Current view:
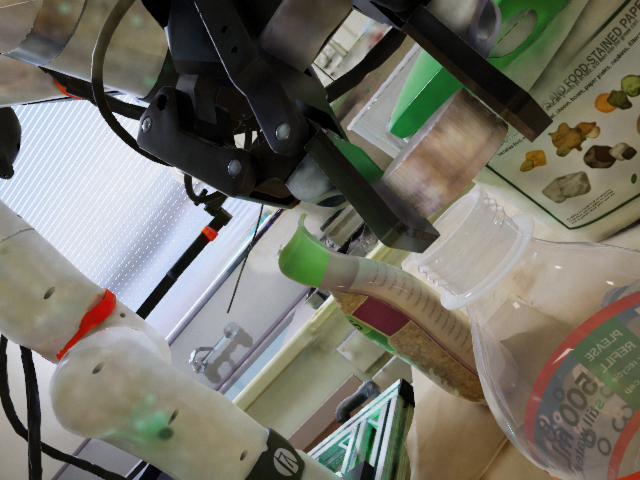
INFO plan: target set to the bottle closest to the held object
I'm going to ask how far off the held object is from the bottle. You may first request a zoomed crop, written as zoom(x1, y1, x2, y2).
zoom(360, 40, 590, 270)
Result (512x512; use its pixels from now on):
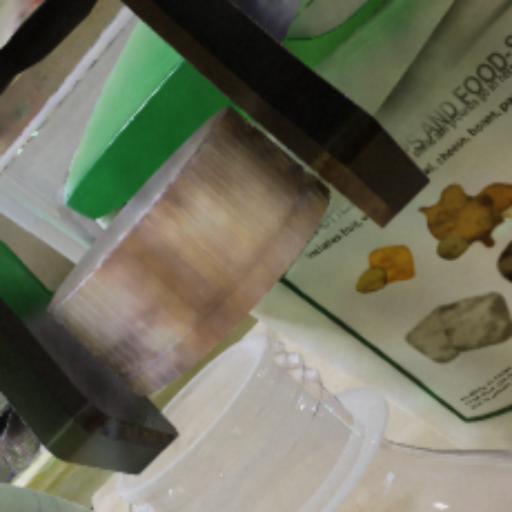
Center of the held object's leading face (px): [230, 294]
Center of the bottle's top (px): [188, 414]
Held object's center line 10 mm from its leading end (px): [163, 236]
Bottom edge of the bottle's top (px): [115, 493]
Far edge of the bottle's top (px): [173, 395]
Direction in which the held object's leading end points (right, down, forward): [0.76, 0.64, 0.07]
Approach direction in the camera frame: [0.76, 0.64, 0.08]
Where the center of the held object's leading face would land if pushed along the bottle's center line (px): [271, 330]
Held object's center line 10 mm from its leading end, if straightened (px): [163, 236]
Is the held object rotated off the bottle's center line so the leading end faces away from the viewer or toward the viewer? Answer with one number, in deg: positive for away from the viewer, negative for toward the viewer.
0
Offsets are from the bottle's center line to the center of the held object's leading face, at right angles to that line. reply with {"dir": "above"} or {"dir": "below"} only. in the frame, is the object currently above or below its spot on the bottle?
{"dir": "above"}
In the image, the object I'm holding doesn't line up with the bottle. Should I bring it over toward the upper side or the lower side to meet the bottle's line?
lower
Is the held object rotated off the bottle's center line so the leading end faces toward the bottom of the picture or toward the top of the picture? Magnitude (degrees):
0 degrees
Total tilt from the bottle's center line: 0 degrees
